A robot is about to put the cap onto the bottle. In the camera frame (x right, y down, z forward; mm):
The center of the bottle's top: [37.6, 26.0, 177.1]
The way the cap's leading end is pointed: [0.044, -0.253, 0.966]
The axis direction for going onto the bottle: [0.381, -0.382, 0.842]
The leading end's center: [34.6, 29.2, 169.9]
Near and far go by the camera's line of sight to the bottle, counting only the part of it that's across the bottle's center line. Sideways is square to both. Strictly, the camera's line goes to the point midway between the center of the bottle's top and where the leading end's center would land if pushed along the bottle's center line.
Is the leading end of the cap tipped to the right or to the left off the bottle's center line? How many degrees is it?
17° left

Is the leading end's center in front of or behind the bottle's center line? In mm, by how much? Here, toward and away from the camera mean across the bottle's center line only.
0.1 mm in front

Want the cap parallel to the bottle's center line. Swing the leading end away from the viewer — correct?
No
